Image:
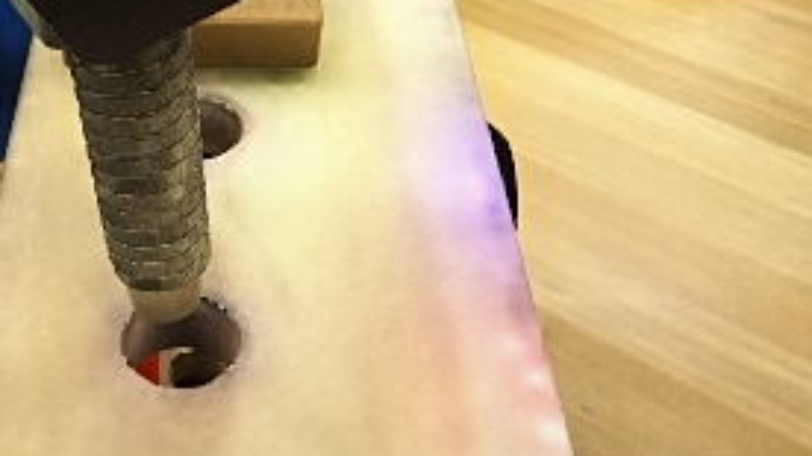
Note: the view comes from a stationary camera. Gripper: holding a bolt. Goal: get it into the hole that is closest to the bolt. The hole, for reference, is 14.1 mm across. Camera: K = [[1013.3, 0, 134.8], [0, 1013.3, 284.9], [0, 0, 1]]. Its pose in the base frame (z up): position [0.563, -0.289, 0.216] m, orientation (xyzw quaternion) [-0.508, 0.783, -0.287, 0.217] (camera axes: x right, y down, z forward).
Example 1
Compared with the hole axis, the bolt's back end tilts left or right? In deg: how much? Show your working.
Leading end at (166, 297)
30 mm back along its center line: (136, 92)
If it were straight, that would be at (158, 86)
The difference has a component of 22.5 px left
At about 10.65 px/mm, that's 22.5 / 10.65 = 2.1 mm
Its back end leans asin(2.1 / 30) = 4° that way, so its leading end points right
Answer: 4° left
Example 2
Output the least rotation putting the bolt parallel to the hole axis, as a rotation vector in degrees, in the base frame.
[4, 0, 0]
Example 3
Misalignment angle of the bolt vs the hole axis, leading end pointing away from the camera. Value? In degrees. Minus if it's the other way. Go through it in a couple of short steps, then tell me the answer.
If it were straight, the bolt would be seen about 41° from end-on
It's seen about 40° from end-on
Its back end leans 41 - 40 = 1° closer to the camera, so its leading end points farther from the camera
Answer: +1
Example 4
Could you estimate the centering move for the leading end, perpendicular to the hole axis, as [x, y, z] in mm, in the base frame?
[-0.9, -1.3, 0.0]
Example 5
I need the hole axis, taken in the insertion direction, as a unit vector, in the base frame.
[0.00, 0.00, -1.00]
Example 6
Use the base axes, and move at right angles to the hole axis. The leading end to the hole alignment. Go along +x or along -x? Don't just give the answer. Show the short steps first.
Move right ≈ 1.5 mm, along [-0.39, -0.92, 0.00]
Move farther from the camera ≈ -0.3 mm, along [0.92, -0.39, 0.00]
x: 1.5 × -0.39 + -0.3 × 0.92 = -0.9 mm
Answer: -x
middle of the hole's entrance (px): (180, 339)
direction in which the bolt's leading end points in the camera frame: [0.12, 0.65, 0.75]
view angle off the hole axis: 39°
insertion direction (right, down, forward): [0.05, 0.67, 0.74]
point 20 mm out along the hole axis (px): (178, 221)
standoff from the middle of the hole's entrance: 7.5 mm
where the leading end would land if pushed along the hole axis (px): (168, 337)
